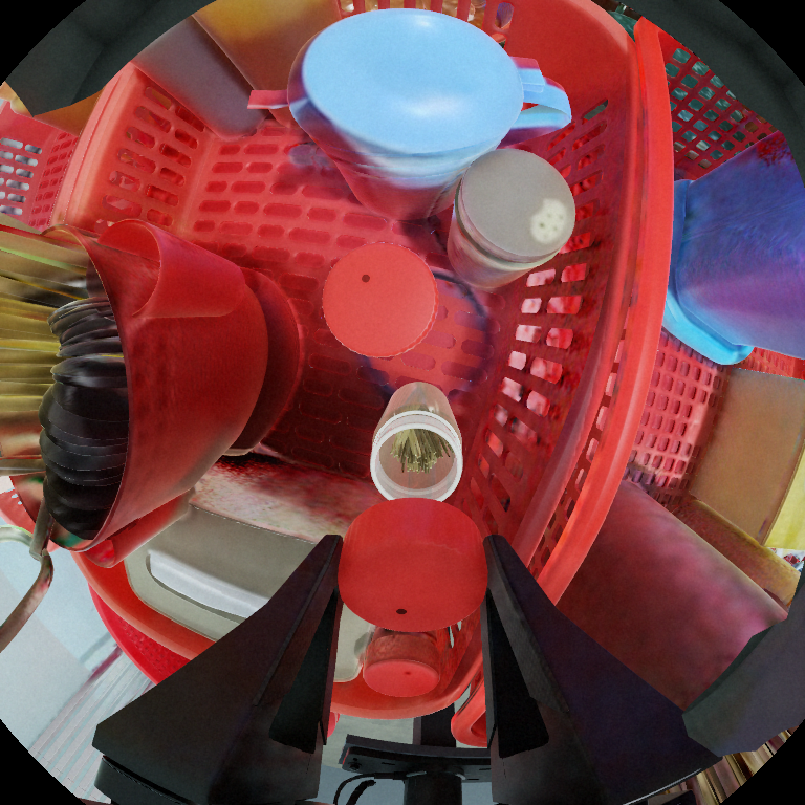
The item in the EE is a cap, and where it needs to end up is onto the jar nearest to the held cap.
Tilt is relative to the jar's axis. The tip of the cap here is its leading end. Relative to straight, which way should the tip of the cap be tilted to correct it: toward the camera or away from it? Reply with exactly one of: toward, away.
away
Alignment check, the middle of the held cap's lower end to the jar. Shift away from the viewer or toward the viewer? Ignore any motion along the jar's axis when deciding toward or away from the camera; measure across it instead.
Toward
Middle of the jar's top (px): [416, 468]
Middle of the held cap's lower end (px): [413, 552]
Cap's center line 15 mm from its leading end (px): [412, 589]
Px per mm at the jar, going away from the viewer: 2.5
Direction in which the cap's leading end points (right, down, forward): [0.04, -0.34, 0.94]
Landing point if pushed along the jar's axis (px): [415, 505]
